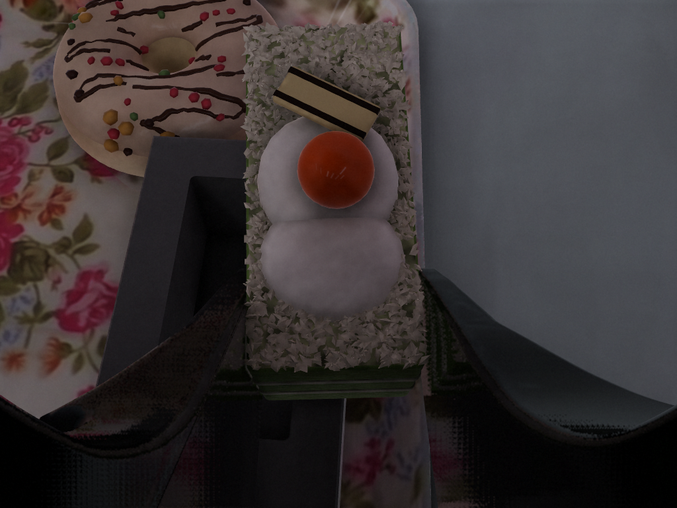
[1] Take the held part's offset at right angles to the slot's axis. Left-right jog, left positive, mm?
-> 22.2 mm
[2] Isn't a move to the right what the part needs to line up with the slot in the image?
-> No
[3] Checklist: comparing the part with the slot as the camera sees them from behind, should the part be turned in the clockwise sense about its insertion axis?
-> Yes
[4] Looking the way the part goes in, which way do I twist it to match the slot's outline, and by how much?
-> Clockwise, 5.9°
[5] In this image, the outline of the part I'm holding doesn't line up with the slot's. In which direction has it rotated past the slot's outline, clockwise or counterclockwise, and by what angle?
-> Counterclockwise, 5.9°.
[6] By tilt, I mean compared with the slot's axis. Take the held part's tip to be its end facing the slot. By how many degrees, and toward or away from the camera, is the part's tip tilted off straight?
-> 11.5 degrees, away from the camera.
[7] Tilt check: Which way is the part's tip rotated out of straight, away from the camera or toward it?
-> The tip is rotated 11.5° away from the camera.
